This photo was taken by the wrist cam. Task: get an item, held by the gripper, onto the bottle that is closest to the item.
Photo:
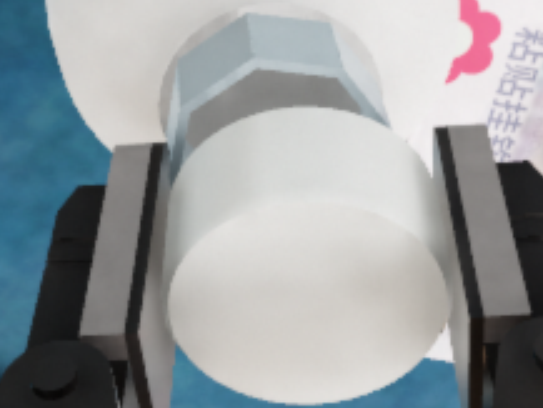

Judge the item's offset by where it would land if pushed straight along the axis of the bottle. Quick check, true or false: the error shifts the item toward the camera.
False

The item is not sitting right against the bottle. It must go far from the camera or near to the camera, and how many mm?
Near to the camera, by 7.8 mm.

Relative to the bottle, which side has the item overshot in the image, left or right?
Right

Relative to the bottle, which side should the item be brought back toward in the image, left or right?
Left

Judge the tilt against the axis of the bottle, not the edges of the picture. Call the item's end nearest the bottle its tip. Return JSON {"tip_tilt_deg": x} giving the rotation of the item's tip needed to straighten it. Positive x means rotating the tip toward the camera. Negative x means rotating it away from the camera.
{"tip_tilt_deg": -6.0}

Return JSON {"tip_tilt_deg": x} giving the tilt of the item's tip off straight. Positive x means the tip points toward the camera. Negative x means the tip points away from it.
{"tip_tilt_deg": 6.0}

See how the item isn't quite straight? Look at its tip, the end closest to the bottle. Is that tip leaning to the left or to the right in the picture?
Right

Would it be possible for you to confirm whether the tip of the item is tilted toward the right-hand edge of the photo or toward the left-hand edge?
It is tilted toward the right-hand edge.
